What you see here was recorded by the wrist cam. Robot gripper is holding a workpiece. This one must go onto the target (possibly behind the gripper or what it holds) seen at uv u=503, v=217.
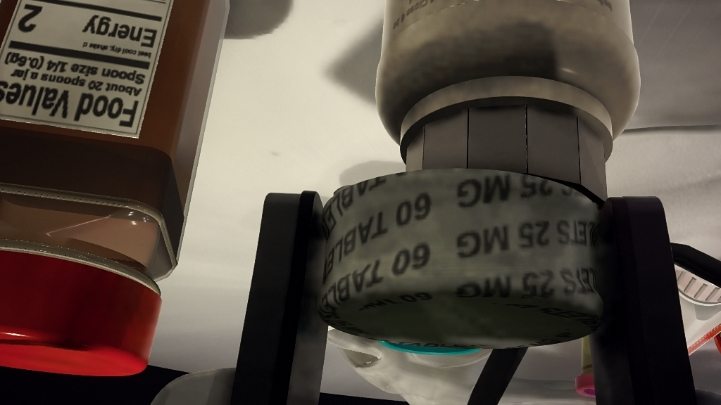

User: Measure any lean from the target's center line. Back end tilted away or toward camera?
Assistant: away
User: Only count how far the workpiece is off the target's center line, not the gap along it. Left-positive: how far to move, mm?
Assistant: -7 mm
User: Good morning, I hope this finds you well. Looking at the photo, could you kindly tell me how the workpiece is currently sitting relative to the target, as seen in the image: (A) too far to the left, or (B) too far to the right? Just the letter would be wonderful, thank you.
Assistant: A
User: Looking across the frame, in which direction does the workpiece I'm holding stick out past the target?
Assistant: To the left.
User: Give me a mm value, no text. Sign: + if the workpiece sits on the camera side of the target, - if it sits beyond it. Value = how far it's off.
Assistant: 15
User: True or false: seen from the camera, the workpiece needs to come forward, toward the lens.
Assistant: False
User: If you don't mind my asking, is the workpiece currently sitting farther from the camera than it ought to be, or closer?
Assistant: closer
